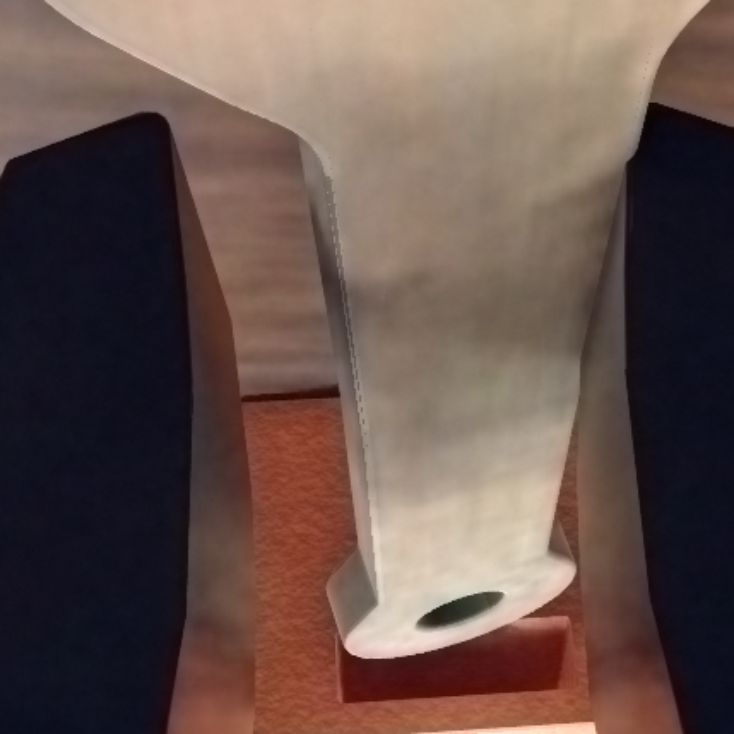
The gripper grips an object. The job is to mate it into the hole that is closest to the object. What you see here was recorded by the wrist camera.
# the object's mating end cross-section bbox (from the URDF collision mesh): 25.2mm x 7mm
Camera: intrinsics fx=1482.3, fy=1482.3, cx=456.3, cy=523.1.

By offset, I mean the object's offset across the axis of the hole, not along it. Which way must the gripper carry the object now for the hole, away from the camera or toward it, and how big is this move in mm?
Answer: Toward the camera, 1.7 mm.
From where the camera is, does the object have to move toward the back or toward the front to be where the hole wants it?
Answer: front
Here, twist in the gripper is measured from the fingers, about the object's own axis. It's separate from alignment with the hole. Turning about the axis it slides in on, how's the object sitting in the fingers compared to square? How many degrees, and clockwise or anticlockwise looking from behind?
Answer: 17 degrees anticlockwise
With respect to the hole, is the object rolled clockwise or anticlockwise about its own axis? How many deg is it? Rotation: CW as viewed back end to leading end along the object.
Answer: anticlockwise, 14 degrees
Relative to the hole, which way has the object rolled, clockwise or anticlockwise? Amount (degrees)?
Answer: anticlockwise, 14 degrees
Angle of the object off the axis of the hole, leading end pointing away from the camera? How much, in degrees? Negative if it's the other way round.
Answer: +12
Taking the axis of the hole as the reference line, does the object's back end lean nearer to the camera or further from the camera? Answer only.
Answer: nearer
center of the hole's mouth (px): [456, 658]
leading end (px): [450, 614]
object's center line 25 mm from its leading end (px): [453, 542]
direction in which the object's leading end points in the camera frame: [-0.01, 0.33, 0.94]
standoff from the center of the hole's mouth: 0.0074 m
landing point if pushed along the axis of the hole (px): [449, 645]
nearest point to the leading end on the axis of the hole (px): [457, 628]
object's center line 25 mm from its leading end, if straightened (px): [454, 492]
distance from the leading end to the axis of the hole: 0.0019 m
